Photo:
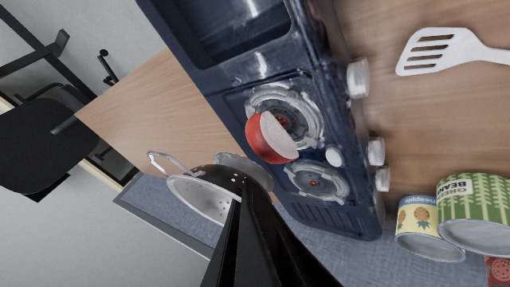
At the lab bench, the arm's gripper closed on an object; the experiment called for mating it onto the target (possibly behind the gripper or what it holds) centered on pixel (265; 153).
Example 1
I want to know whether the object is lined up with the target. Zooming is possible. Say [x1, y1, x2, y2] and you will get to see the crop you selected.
[180, 110, 310, 240]
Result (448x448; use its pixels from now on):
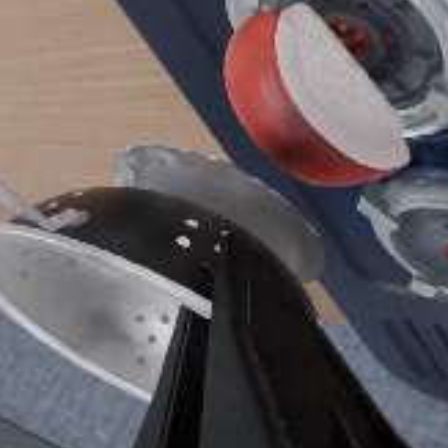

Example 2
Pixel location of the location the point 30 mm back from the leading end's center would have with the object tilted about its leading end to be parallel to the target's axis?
[153, 318]

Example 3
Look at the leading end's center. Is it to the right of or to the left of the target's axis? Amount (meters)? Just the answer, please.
Left, 0.0081 m

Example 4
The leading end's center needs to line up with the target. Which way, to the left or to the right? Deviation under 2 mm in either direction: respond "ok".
Right

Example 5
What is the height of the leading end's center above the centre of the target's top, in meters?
0.0254 m

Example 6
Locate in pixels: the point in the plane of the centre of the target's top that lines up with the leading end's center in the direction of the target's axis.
[261, 146]

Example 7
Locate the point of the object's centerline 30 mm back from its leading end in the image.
[162, 322]

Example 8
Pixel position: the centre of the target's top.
[294, 150]

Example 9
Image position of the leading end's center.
[216, 218]

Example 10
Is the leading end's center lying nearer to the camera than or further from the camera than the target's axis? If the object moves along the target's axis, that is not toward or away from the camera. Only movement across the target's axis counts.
Further

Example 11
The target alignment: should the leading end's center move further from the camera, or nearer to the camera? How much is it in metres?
Nearer, 0.0075 m

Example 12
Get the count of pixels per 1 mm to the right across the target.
3.7

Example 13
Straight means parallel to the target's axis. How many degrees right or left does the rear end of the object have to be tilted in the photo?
4° left.

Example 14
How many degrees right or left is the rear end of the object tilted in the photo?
4° right.

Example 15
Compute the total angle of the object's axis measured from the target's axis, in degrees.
4 degrees
